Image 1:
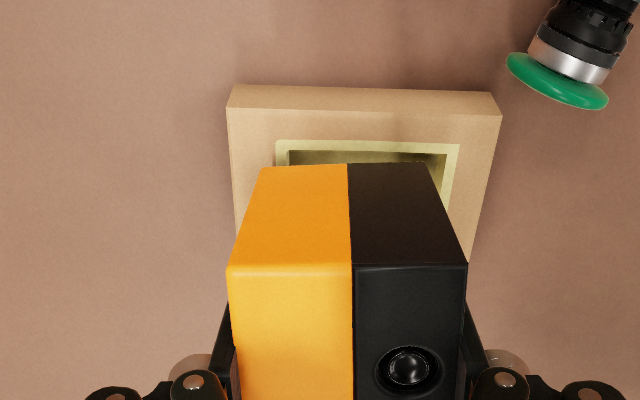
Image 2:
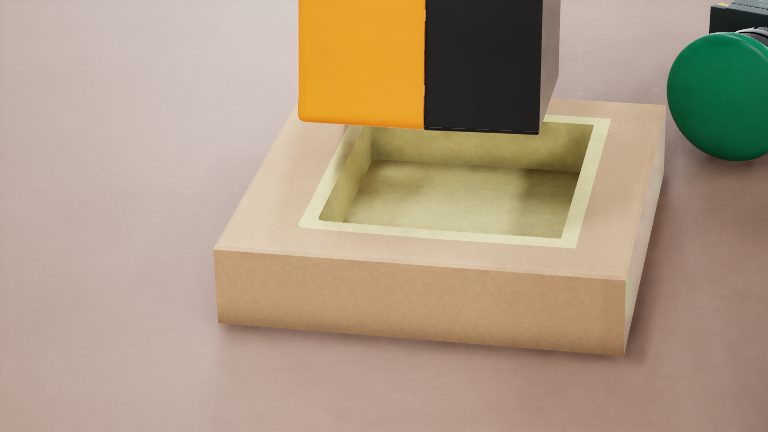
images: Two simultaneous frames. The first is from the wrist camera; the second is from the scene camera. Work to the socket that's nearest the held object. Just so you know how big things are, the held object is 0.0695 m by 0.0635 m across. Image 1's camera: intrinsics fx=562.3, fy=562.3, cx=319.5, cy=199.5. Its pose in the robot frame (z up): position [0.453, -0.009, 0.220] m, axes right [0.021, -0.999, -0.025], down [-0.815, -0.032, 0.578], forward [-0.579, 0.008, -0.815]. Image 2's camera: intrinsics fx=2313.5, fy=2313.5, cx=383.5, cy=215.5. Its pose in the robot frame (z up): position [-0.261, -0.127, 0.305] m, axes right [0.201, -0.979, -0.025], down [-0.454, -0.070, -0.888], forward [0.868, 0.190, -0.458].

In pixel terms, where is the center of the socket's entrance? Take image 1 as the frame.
(361, 220)
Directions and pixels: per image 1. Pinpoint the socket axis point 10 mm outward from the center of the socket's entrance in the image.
(361, 234)
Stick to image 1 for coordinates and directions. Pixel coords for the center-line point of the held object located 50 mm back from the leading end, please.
(345, 312)
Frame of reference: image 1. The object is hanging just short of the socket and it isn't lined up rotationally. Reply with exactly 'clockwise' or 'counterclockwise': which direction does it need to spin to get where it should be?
clockwise
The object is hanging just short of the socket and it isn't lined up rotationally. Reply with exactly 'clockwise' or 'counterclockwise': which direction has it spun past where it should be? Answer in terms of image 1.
counterclockwise
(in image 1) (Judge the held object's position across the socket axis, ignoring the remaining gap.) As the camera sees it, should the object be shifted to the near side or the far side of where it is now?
the far side
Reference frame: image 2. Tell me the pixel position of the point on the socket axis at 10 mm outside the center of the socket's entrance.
(460, 138)
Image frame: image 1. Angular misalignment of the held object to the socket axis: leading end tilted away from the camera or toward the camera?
away
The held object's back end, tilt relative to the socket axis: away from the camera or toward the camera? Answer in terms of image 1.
toward
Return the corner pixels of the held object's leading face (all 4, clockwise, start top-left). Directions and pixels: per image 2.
(340, 70), (558, 79), (539, 136), (297, 126)
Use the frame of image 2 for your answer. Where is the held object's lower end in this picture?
(434, 101)
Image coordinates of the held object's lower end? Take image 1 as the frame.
(344, 241)
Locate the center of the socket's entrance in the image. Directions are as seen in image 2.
(460, 171)
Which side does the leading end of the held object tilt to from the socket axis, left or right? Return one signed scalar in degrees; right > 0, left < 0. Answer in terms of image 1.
-1
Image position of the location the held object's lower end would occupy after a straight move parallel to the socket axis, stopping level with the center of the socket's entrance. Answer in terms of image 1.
(343, 213)
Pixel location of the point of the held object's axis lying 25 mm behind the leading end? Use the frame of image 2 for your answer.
(435, 11)
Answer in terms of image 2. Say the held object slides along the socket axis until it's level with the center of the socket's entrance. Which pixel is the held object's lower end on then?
(435, 163)
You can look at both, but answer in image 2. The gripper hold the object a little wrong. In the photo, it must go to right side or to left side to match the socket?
Right side
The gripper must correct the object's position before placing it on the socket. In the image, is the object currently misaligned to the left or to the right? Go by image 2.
To the left
